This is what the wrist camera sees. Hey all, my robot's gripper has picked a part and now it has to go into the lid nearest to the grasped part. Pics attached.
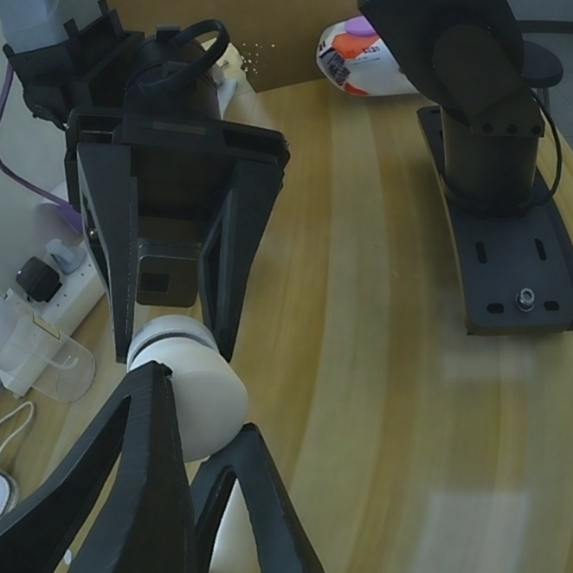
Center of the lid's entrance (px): (174, 369)
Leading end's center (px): (172, 376)
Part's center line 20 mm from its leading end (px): (189, 413)
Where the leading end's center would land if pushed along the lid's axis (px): (169, 361)
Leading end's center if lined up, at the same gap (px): (177, 385)

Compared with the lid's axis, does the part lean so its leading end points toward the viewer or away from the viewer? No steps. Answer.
Away

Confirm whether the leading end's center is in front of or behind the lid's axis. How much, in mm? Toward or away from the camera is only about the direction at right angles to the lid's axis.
In front, 3.9 mm

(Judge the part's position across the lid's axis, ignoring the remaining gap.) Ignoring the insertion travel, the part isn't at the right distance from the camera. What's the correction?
Move it farther from the camera.

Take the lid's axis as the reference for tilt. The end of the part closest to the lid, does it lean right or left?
It leans left.

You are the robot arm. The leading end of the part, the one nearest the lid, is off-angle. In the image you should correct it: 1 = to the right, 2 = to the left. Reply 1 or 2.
1
